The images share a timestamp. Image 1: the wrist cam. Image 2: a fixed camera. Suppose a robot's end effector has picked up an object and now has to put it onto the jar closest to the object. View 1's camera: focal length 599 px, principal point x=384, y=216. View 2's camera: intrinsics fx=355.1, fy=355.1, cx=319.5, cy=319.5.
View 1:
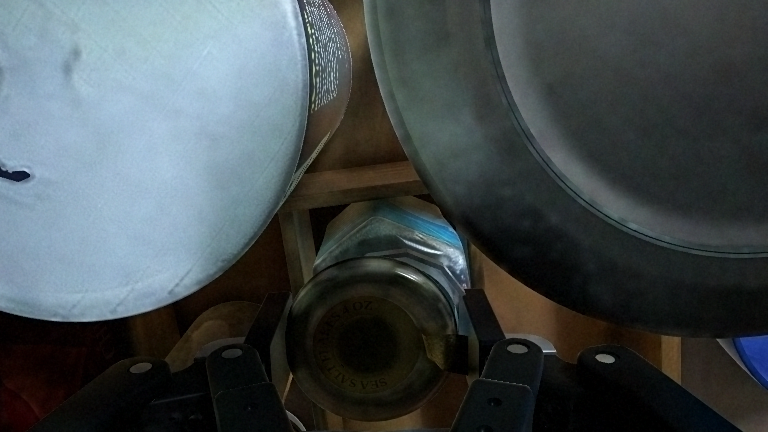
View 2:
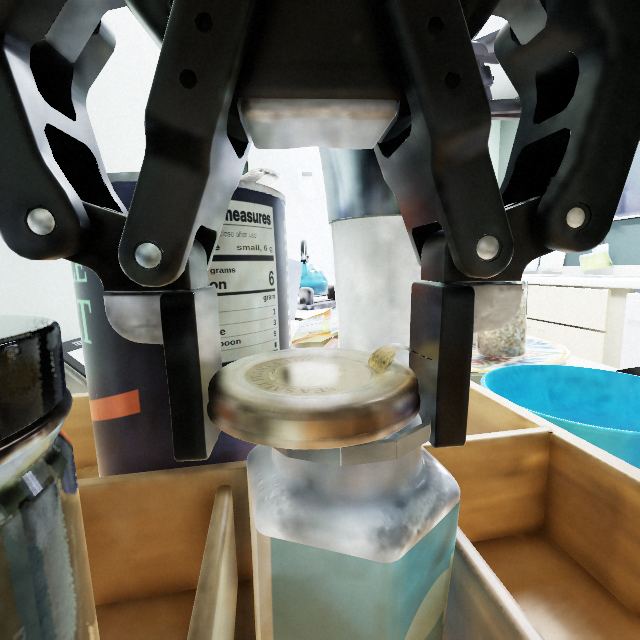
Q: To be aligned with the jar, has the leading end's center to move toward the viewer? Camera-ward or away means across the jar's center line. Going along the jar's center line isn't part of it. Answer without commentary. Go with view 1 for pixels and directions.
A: Yes
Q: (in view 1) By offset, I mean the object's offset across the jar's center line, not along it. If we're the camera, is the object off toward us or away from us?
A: away from us
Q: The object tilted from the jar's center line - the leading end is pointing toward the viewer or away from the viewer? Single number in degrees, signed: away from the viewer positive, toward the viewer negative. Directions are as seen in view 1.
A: 0
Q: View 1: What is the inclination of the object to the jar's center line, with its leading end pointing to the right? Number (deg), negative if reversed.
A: 0
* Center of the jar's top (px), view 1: x=396, y=323
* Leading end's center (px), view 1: x=371, y=336
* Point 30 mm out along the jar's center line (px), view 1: x=399, y=374
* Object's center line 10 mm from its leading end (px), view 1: x=371, y=353
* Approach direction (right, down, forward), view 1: [0.00, -0.25, 0.97]
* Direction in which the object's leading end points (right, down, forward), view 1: [-0.01, -0.25, 0.97]
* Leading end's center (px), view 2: x=314, y=397
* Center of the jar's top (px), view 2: x=343, y=403
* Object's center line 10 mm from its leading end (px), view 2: x=313, y=357
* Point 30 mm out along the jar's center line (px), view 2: x=341, y=285
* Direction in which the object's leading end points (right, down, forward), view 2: [0.02, 0.99, 0.16]
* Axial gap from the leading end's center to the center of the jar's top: 3.0 mm
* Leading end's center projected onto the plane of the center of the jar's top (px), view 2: x=314, y=409
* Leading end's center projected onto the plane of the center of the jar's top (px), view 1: x=371, y=332
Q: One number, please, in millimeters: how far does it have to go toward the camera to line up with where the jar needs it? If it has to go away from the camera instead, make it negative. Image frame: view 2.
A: -3.3 mm
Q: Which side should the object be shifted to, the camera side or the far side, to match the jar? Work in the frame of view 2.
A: The far side, 3.3 mm.
